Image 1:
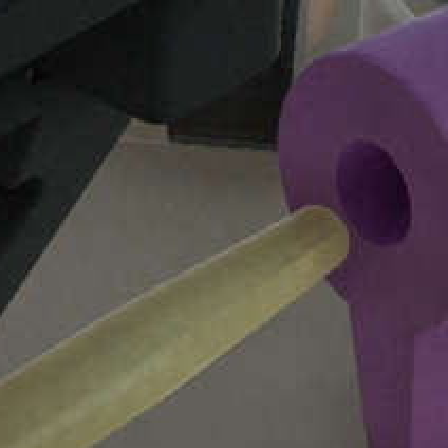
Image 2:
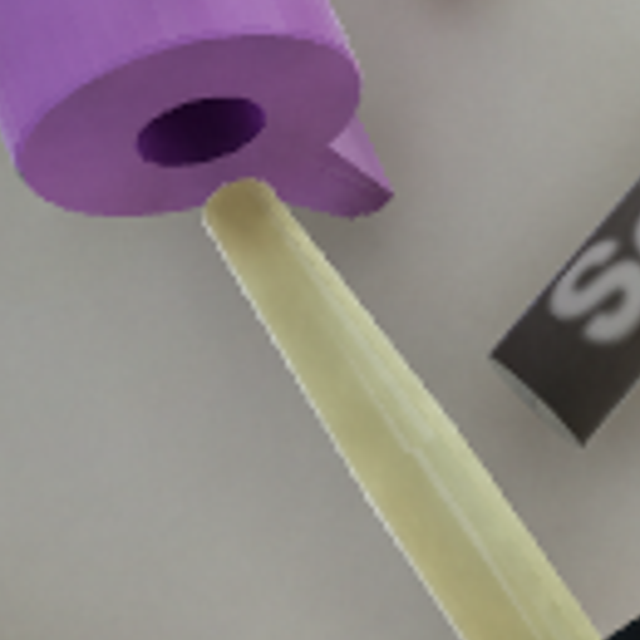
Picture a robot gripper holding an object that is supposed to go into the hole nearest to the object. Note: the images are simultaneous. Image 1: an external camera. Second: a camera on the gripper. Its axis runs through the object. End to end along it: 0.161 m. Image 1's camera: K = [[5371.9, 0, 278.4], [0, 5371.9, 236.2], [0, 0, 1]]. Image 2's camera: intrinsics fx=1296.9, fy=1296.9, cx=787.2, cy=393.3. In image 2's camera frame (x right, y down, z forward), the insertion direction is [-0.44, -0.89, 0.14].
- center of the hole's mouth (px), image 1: (373, 194)
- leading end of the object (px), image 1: (328, 231)
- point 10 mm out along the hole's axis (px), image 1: (304, 223)
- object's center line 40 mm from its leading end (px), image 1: (88, 392)
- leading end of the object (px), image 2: (230, 195)
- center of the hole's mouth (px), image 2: (201, 132)
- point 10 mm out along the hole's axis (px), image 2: (241, 223)
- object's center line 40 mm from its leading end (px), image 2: (464, 527)
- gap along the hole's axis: 5.5 mm
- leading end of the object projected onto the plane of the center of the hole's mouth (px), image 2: (209, 146)
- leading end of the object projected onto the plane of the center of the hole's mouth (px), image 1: (366, 215)

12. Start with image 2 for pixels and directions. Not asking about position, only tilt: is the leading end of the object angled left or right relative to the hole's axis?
left

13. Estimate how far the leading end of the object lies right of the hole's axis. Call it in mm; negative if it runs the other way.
+0.1

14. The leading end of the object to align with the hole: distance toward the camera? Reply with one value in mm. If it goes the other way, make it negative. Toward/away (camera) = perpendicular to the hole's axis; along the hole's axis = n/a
+3.2

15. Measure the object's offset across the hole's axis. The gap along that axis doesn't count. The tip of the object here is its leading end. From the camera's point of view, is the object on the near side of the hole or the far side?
The far side.
